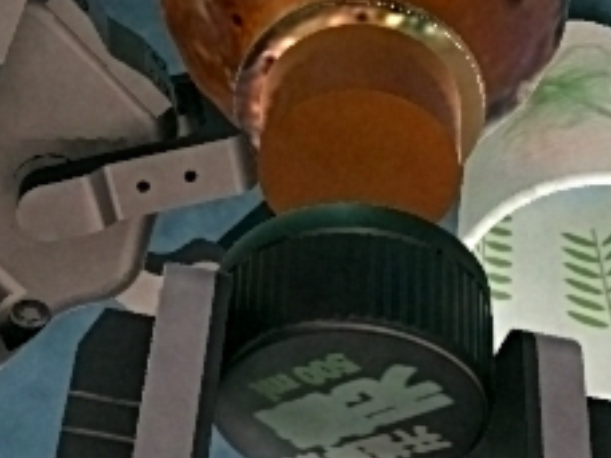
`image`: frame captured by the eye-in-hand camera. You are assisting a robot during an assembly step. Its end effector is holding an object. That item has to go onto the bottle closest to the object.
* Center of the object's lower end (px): (352, 298)
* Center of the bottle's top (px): (358, 174)
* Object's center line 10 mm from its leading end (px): (349, 369)
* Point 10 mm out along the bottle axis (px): (355, 224)
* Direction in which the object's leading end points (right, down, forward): [0.07, -0.80, 0.59]
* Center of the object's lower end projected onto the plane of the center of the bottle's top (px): (360, 174)
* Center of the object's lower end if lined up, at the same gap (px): (350, 298)
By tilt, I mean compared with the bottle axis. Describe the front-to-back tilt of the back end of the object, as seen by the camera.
Leaning away from the camera
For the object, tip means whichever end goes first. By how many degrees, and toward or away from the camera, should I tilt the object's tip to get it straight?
8 degrees, away from the camera.
